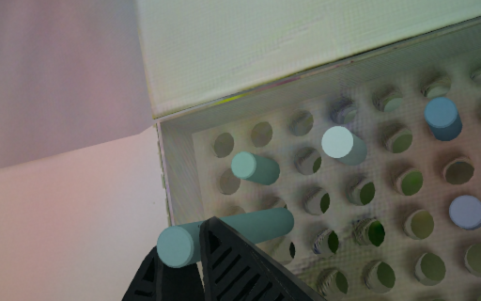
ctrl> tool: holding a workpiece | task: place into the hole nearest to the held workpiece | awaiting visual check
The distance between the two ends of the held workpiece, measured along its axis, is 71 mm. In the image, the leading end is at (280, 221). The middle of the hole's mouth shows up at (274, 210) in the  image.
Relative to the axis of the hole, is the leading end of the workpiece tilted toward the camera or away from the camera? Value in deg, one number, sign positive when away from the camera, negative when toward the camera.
4
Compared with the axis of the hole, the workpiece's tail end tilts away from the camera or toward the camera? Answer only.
toward
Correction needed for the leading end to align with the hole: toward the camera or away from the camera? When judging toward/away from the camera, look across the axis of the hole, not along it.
away
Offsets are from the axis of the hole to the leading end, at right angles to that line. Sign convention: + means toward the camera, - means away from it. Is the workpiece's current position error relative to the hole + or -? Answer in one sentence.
The error is +.
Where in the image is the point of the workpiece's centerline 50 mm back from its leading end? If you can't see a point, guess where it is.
(216, 236)
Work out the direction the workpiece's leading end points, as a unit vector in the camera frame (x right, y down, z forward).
[0.35, 0.05, 0.94]
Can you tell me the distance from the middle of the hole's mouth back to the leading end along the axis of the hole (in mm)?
0.7 mm
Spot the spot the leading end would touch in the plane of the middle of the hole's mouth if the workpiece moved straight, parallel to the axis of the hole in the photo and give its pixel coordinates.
(281, 221)
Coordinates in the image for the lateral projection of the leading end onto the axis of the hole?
(273, 210)
